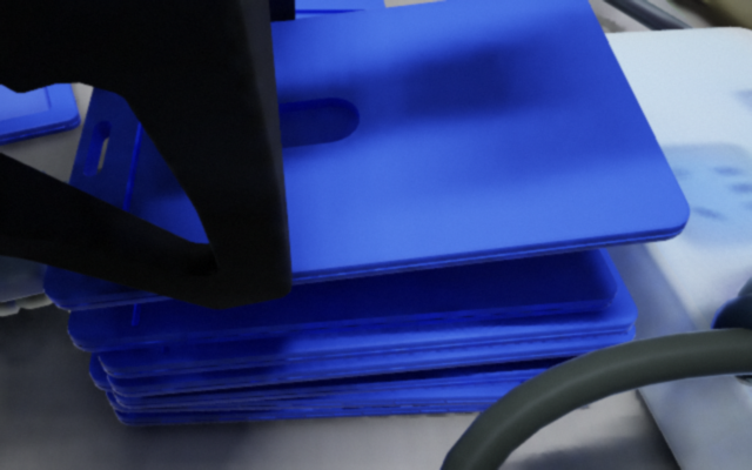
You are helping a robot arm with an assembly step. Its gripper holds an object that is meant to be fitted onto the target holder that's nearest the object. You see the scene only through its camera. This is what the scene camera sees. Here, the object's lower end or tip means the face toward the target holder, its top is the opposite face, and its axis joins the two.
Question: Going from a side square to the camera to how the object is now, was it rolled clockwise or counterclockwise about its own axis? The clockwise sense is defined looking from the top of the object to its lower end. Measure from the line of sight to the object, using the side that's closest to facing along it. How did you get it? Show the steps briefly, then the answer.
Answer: Across its lower end, its midline runs from x=85, y=164 to x=625, y=100
Square to the camera, that would run from x=84, y=171 to x=622, y=94
So it's rolled about 2° clockwise
=> Clockwise

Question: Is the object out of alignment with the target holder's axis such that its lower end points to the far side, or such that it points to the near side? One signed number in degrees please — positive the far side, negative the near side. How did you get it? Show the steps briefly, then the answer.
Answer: Lower end at x=354, y=132
10 mm back along its center line: x=348, y=95
If it were straight, that would be at x=356, y=90
The difference has a component of 4.1 px to the near side
At about 3.02 px/mm, that's 4.1 / 3.02 = 1.4 mm
Its top leans asin(1.4 / 10) = 8° that way, so its lower end points to the far side
=> 8

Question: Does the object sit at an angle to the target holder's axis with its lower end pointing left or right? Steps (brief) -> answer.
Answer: Lower end at x=354, y=132
10 mm back along its center line: x=348, y=95
If it were straight, that would be at x=356, y=90
The difference has a component of 7.2 px left
At about 5.27 px/mm, that's 7.2 / 5.27 = 1.4 mm
Its top leans asin(1.4 / 10) = 8° that way, so its lower end points right
=> Right

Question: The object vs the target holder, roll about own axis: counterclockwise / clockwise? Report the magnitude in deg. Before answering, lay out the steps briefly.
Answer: Across its lower end, its midline runs from x=85, y=164 to x=625, y=100
Matched to the target holder, that would run from x=83, y=174 to x=620, y=91
So it's rolled about 3° clockwise
=> 3° clockwise

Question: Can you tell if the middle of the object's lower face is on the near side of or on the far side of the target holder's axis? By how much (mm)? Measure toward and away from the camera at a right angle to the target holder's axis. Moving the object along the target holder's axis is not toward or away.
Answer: 3.7 mm to the near side

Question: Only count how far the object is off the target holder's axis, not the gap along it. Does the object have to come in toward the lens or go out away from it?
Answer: out
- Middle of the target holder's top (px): x=343, y=196
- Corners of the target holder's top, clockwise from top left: x=114, y=114, x=525, y=101, x=627, y=298, x=59, y=344
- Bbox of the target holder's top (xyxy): [59, 101, 627, 344]
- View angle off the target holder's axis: 47°
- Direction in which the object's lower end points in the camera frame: [0.07, 0.57, 0.82]
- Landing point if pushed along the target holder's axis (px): x=351, y=207
